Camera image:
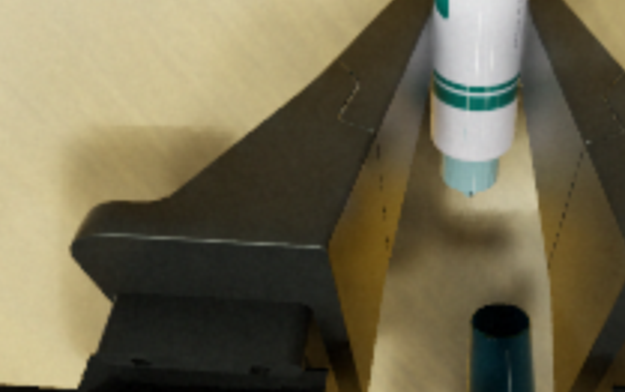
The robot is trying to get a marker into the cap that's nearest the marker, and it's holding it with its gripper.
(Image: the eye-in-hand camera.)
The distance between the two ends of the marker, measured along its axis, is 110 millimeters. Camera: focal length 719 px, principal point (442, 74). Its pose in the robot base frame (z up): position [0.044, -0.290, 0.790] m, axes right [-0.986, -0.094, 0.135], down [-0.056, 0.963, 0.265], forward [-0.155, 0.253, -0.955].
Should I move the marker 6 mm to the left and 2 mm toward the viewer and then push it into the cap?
Not yet. That move goes the wrong way. Tilt the marker's rear end 4° to the left and 15° away from the viewer, pivoting on its leading end. Move the marker 6 mm to the right and 2 mm toward the viewer. Then slide it straight in.
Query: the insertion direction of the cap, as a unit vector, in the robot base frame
[-0.14, 0.99, -0.01]
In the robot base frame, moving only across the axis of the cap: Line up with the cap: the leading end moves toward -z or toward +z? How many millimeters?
+z, 3 mm
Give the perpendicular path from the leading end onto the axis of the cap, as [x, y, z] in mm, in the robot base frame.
[-5.8, -0.8, 2.8]
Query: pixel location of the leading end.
(468, 195)
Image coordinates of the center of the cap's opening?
(500, 320)
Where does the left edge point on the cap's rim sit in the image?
(473, 320)
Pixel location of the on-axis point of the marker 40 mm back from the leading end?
(478, 29)
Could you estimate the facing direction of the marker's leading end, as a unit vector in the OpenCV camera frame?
[-0.03, 0.86, 0.52]
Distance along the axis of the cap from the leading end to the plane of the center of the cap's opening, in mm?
30 mm
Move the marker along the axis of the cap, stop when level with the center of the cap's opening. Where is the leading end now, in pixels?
(472, 315)
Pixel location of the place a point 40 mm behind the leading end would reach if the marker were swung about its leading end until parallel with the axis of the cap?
(462, 12)
